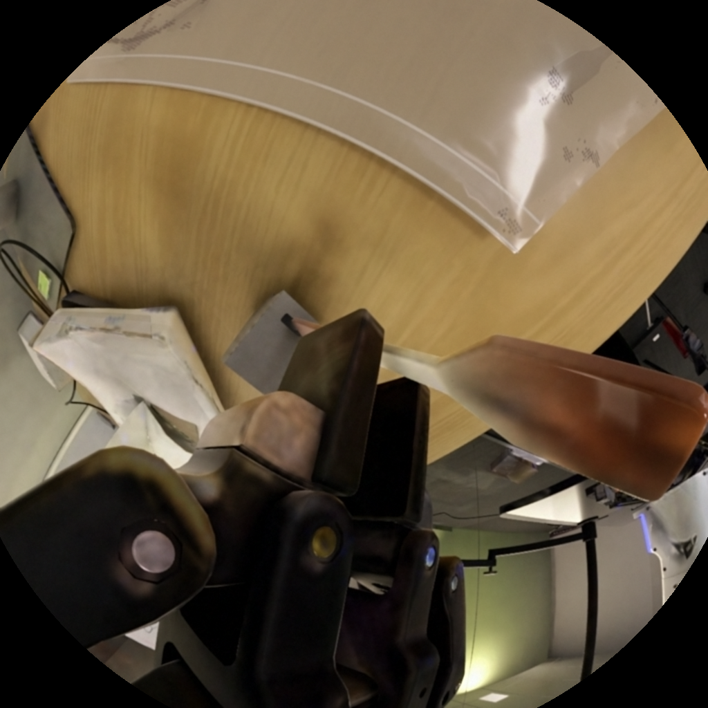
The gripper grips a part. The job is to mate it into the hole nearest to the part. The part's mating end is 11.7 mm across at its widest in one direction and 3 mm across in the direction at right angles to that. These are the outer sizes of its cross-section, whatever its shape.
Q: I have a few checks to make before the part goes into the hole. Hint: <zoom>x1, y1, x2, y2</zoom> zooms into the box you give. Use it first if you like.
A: <zoom>230, 280, 330, 380</zoom>
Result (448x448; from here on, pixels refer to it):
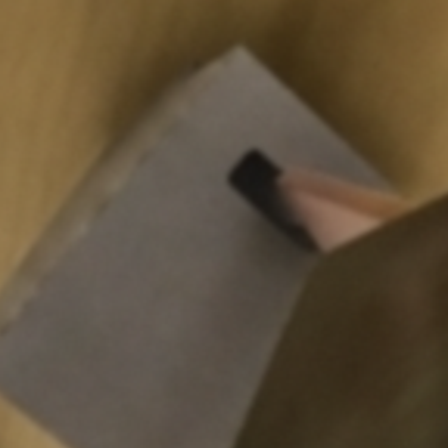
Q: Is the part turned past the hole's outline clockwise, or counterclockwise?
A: clockwise
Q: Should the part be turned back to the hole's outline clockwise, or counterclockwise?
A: counterclockwise
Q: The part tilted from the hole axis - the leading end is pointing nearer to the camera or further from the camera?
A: Further
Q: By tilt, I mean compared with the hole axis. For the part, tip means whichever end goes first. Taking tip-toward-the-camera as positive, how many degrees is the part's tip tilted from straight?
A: -5 degrees
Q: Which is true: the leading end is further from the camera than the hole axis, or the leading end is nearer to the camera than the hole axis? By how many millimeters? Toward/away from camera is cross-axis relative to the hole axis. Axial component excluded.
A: 1.9 mm further
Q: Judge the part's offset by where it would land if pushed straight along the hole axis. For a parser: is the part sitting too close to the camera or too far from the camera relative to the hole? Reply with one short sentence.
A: It is too far from the camera.
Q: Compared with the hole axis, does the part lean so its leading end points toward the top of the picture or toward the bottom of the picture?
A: Up
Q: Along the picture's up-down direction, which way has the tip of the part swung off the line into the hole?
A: Upward
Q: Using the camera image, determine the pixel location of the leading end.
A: (308, 210)
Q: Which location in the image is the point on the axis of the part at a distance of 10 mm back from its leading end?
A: (332, 218)
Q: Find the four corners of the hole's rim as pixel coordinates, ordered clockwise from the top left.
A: (252, 143), (339, 222), (311, 258), (222, 179)
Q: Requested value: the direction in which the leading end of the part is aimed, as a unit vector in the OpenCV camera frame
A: [-0.45, -0.18, 0.88]
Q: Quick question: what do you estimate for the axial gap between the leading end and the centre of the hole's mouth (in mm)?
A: 3.5
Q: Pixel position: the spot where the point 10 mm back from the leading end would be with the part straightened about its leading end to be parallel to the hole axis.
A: (338, 206)
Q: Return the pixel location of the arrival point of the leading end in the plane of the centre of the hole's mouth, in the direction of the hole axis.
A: (298, 212)
